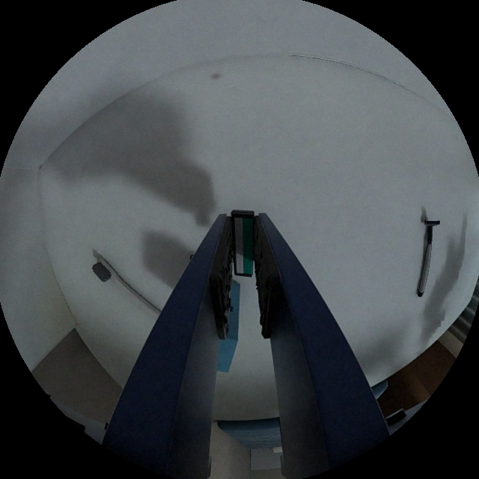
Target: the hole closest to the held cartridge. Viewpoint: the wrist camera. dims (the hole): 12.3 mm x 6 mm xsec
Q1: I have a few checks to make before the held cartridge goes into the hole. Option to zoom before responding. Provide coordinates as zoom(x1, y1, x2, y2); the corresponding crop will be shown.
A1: zoom(170, 220, 290, 340)
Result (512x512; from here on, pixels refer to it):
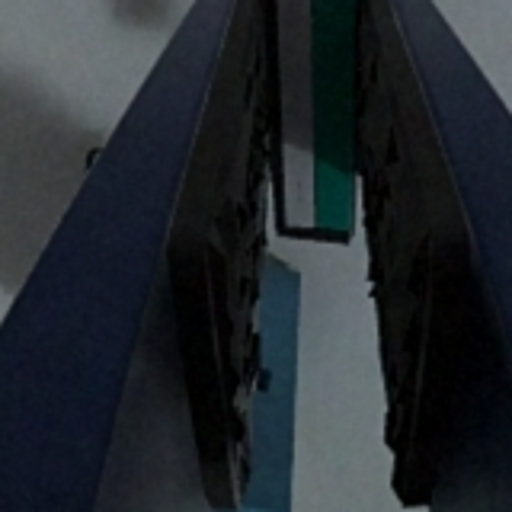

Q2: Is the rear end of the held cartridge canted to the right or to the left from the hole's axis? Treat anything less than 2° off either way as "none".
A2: left

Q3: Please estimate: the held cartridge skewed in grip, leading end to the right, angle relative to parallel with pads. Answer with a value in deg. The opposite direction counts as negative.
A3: 0

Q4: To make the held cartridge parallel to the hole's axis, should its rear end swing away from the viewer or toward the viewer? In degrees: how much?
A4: away, 17°

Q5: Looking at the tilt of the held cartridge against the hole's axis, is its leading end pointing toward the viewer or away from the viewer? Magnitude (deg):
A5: away, 17°

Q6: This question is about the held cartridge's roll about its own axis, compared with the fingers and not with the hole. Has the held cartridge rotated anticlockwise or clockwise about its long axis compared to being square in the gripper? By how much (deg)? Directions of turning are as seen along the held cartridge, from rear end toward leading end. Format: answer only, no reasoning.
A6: clockwise, 12°

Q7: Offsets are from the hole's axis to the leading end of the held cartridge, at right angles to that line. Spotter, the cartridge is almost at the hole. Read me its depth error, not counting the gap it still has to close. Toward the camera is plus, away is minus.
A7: -2.7 mm

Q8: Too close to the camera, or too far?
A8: Too far.

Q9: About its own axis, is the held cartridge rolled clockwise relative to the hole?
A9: yes
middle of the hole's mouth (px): (230,374)
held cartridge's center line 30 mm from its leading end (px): (311,31)
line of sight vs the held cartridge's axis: 49°
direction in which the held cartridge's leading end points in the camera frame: [0.03, 0.87, 0.49]
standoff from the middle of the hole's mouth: 24.4 mm
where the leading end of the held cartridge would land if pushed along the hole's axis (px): (282,374)
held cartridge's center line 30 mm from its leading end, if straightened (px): (361,15)
